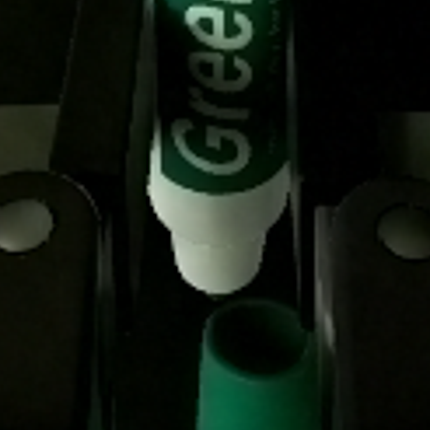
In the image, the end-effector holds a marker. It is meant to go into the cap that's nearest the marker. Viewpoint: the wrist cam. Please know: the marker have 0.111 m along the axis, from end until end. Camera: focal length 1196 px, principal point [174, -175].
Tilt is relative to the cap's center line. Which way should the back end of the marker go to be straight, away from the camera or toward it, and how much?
Away from the camera, 18 degrees.
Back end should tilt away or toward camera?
away
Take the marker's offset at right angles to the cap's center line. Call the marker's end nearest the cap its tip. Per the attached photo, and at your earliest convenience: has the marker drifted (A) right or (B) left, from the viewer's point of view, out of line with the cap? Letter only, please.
B
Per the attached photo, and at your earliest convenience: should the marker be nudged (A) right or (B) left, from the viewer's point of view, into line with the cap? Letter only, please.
A
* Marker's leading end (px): [218, 289]
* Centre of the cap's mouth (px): [260, 335]
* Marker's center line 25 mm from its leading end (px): [218, 167]
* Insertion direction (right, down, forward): [0.01, 0.95, 0.30]
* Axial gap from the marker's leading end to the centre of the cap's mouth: 0.0072 m
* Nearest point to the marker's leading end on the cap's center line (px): [260, 291]
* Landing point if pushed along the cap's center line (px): [218, 334]
